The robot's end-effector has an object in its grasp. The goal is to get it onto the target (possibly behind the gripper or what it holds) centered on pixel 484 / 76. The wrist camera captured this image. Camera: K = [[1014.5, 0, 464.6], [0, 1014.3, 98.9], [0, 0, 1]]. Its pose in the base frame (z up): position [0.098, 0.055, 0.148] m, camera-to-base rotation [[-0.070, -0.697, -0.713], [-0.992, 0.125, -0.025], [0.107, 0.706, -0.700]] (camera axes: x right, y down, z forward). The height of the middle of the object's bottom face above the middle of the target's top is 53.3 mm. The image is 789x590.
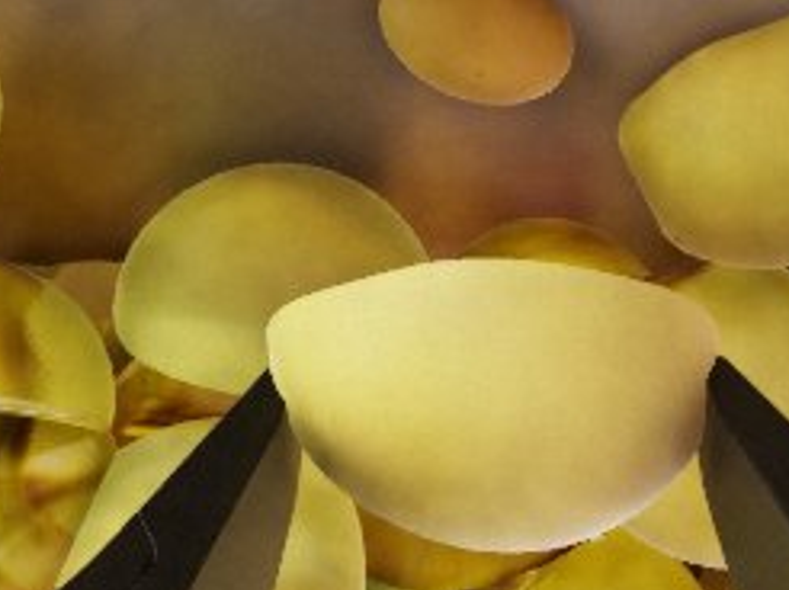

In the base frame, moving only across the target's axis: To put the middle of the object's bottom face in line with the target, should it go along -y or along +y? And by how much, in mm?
4.5 mm -y

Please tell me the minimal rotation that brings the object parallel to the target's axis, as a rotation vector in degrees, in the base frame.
[5, 12, 0]
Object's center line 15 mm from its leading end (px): (503, 442)
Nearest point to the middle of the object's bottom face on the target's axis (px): (526, 322)
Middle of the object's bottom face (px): (497, 341)

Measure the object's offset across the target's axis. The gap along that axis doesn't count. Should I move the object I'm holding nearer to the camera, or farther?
I should move it nearer.
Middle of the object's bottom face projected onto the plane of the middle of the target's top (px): (461, 94)

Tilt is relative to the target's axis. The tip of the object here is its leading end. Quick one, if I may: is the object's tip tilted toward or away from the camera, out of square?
Toward

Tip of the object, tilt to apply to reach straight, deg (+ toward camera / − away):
-12.3°

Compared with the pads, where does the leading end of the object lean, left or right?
Left
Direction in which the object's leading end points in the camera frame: [-0.04, -0.85, 0.53]
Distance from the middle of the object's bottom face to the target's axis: 6.2 mm
